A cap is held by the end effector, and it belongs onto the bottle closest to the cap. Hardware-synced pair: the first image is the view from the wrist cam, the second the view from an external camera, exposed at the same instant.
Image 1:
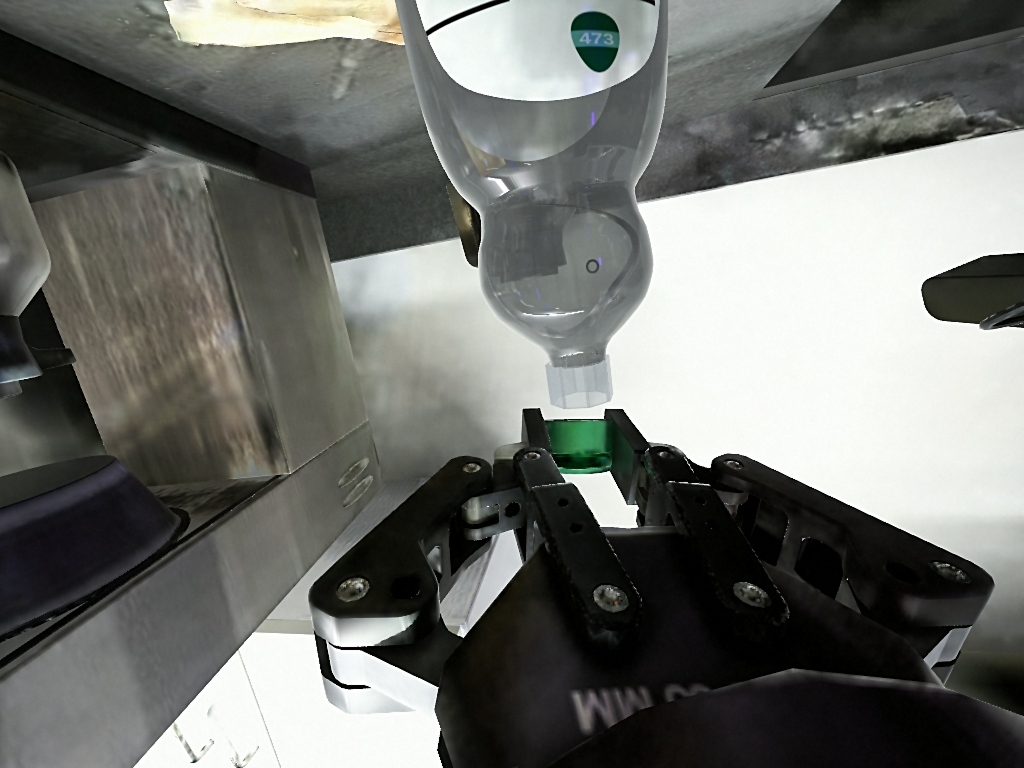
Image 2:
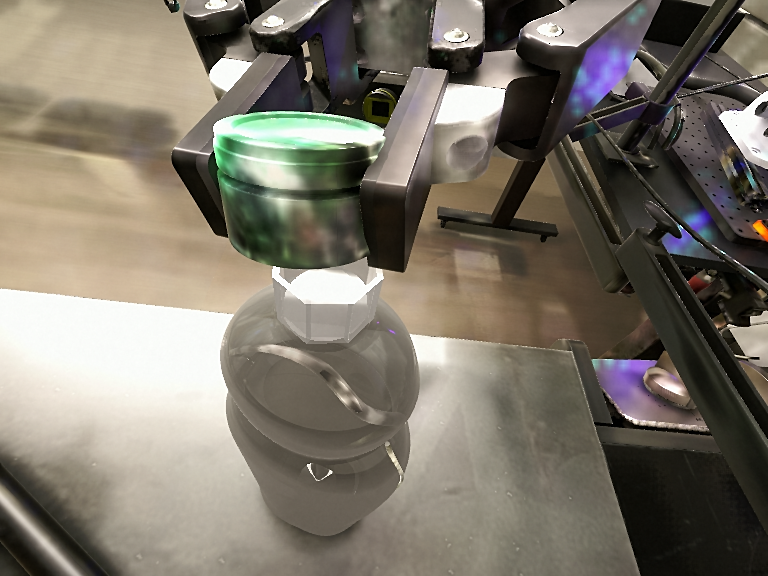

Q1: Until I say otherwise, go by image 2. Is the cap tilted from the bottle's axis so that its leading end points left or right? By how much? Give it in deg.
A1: Right, 2°

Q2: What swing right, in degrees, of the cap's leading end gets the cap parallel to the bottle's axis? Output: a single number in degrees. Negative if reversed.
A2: -2

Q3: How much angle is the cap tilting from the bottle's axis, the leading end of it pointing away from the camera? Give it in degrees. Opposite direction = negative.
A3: -19

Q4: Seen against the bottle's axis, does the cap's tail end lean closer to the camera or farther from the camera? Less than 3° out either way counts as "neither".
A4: Farther
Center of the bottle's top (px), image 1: (581, 399)
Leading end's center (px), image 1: (573, 419)
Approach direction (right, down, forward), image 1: [-0.15, -0.96, -0.22]
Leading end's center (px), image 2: (308, 231)
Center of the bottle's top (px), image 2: (328, 260)
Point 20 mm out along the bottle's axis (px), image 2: (333, 186)
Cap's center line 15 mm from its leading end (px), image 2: (306, 155)
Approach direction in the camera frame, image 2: [-0.15, 0.61, 0.78]
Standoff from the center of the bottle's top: 8.1 mm
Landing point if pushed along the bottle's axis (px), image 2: (308, 257)
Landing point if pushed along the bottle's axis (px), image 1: (571, 400)
